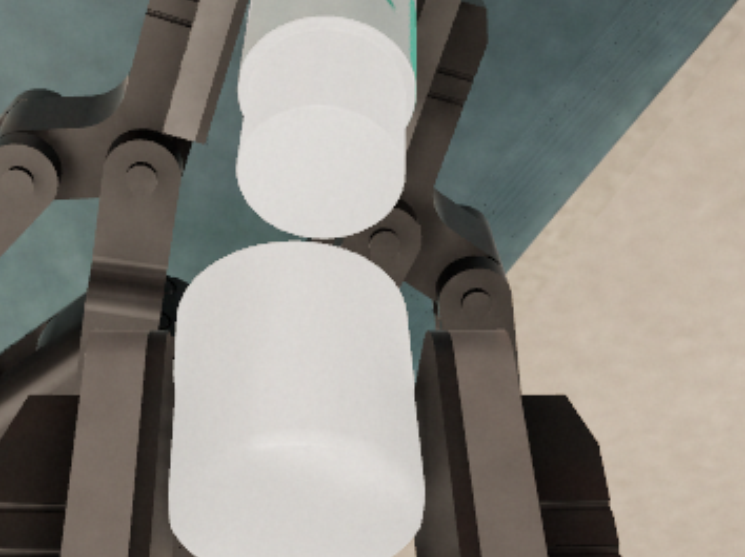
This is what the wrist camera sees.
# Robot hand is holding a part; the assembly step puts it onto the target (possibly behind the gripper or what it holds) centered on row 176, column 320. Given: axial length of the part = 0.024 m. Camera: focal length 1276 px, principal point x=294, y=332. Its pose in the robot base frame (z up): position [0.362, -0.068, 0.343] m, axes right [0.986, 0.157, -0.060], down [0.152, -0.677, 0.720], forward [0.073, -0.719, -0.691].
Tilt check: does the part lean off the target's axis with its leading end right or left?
Left
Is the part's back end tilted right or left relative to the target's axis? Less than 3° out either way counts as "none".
Right
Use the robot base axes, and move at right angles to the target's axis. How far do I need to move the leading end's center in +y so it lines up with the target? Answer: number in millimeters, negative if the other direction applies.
-3.5
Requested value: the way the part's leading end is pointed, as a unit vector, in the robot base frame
[-0.08, 0.02, -1.00]
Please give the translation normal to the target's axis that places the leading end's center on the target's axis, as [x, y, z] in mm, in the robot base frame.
[2.3, -3.5, 0.0]
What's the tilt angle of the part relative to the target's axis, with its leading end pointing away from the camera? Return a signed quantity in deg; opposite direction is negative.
-2
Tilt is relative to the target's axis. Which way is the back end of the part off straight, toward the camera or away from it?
Away from the camera, by 2°.
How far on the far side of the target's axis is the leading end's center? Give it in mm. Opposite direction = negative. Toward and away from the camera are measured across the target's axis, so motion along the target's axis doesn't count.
-3.7
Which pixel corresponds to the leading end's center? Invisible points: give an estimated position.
x=291, y=322
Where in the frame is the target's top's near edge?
x=326, y=107
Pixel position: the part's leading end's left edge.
x=176, y=320
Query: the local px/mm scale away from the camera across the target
6.5
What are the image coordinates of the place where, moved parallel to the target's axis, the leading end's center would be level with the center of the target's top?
x=306, y=151
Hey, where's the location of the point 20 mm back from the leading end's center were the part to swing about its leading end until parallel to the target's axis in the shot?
x=278, y=478
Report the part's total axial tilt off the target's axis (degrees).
5°
